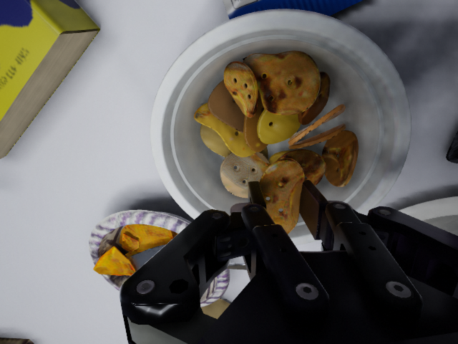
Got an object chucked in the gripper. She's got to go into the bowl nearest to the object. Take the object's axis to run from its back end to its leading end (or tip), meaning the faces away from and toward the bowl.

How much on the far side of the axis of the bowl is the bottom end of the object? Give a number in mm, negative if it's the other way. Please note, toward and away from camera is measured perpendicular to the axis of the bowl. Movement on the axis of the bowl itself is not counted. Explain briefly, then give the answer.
Leading end at (277, 198), bowl at (270, 157)
Gap along the axis ≈ 4.0 mm
Pushed straight in, it lands at (277, 194)
Its miss has a component of 37.3 px to the far side
Scale that way ≈ 1.32 px/mm
Offset = 37.3 / 1.32 = 28.3 mm
So: 28.3
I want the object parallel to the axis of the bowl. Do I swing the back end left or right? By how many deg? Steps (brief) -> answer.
Leading end at (277, 198)
10 mm back along its center line: (279, 205)
If it were straight, that would be at (278, 208)
The difference has a component of 1.1 px right
At about 1.62 px/mm, that's 1.1 / 1.62 = 0.7 mm
Its back end leans asin(0.7 / 10) = 4° that way, so its leading end points left
So: Left, 4°
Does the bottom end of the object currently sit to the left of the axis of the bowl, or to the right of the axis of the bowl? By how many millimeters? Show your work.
Leading end at (277, 198), bowl at (270, 157)
Gap along the axis ≈ 4.0 mm
Pushed straight in, it lands at (277, 194)
Its miss has a component of 6.7 px right
Scale that way ≈ 1.56 px/mm
Offset = 6.7 / 1.56 = 4.3 mm
So: Right, 4.3 mm
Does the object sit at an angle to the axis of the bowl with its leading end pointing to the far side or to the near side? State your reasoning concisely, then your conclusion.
If it were straight, the object would be seen about 36° from end-on
It's seen about 28° from end-on
Its back end leans 36 - 28 = 8° to the near side, so its leading end points to the far side
So: Far side
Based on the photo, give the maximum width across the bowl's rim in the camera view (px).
235 px
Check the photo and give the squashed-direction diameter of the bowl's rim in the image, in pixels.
210 px
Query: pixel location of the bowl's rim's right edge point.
(394, 154)
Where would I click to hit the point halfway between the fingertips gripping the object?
(277, 193)
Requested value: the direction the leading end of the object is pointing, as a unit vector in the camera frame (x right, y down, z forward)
[0.09, -0.37, 0.93]
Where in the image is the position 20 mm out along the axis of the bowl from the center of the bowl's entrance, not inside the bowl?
(270, 174)
